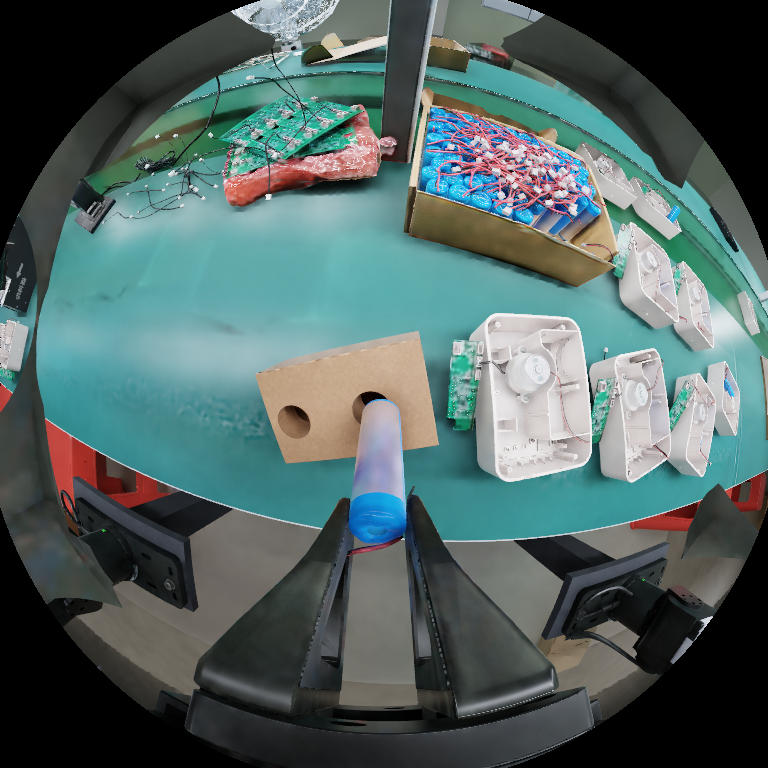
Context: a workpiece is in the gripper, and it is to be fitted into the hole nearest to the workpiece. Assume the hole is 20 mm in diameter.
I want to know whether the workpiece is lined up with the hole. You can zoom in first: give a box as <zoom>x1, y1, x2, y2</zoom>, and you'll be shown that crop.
<zoom>280, 370, 440, 530</zoom>
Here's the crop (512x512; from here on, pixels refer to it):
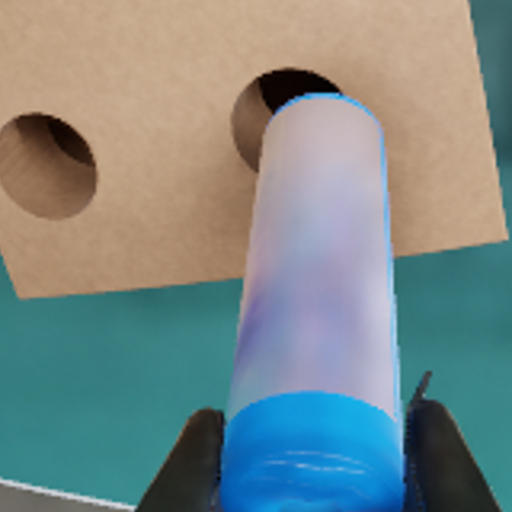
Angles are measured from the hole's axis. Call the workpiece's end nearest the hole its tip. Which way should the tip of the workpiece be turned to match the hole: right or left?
Right
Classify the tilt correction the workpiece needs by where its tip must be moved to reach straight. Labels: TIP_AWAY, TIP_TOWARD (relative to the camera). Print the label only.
TIP_AWAY
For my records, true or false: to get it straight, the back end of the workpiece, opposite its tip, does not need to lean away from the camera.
True
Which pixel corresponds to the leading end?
(323, 140)
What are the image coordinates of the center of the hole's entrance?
(293, 129)
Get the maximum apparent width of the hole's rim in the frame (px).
127 px
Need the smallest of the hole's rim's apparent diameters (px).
116 px
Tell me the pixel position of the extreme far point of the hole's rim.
(274, 183)
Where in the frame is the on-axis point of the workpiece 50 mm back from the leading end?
(315, 396)
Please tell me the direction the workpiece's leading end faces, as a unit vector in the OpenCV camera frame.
[0.01, -0.47, 0.89]
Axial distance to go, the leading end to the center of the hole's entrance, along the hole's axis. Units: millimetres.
3 mm
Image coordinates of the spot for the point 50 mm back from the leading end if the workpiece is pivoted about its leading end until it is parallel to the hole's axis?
(267, 322)
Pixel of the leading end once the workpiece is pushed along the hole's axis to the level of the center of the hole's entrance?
(326, 132)
